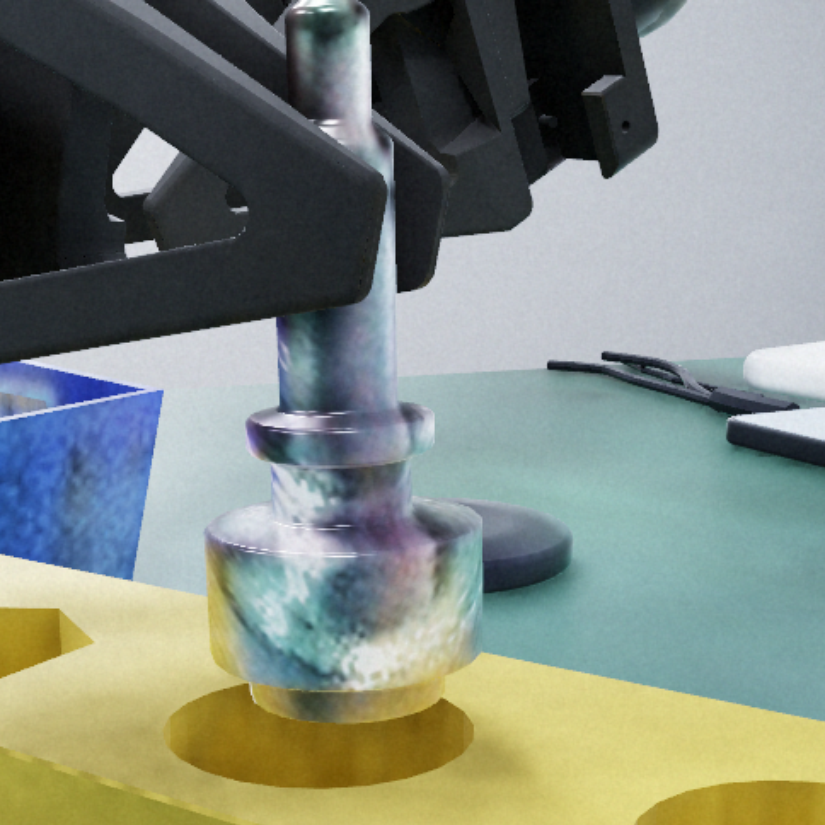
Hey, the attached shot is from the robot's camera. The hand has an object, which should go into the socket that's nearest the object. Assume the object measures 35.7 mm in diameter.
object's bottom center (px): (348, 692)
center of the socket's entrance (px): (318, 727)
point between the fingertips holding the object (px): (409, 237)
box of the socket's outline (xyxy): [162, 676, 473, 788]
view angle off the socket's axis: 69 deg
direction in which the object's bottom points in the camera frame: [0.05, 0.95, 0.29]
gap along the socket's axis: 5.0 mm
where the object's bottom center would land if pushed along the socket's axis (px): (348, 727)
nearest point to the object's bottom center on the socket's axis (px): (317, 692)
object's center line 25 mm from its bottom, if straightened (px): (347, 508)

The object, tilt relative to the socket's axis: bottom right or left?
right

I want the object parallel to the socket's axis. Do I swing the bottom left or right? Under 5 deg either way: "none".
none

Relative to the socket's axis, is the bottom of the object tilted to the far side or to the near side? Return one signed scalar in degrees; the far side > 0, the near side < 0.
-1

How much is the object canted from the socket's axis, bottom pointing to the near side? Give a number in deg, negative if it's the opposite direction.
+1

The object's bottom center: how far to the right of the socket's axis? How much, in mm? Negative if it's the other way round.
+4.0

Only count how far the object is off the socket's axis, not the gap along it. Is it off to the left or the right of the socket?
right
